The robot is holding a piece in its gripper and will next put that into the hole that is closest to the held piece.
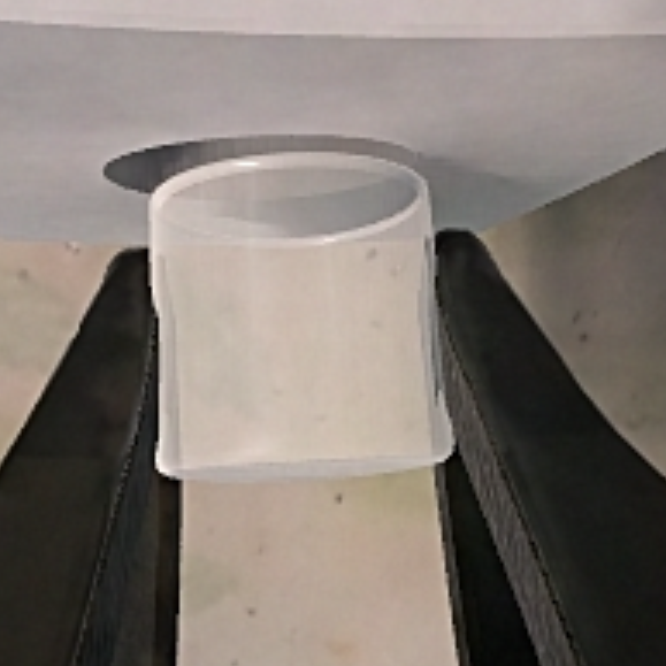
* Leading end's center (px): (289, 201)
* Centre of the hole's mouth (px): (259, 172)
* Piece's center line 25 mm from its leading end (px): (305, 467)
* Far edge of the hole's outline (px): (263, 199)
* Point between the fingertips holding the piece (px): (293, 283)
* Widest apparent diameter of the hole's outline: 315 px
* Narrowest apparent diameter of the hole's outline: 64 px
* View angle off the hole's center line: 78°
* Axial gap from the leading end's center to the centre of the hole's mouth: 2 mm
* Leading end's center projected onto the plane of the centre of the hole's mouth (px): (287, 176)
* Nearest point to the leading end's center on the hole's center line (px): (261, 198)
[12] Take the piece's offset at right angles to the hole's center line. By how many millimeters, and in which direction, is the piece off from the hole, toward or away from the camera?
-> 2 mm away from the camera
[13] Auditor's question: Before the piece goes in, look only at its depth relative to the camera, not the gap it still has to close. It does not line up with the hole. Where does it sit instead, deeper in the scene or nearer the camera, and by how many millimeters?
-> Deeper in the scene, 2 mm
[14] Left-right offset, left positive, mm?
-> -3 mm
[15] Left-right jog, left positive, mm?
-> 3 mm
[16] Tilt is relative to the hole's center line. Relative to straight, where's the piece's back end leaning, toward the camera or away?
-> It's leaning toward the camera.
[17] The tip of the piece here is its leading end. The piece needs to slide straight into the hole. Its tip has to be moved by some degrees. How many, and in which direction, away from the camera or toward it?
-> 9 degrees, toward the camera.
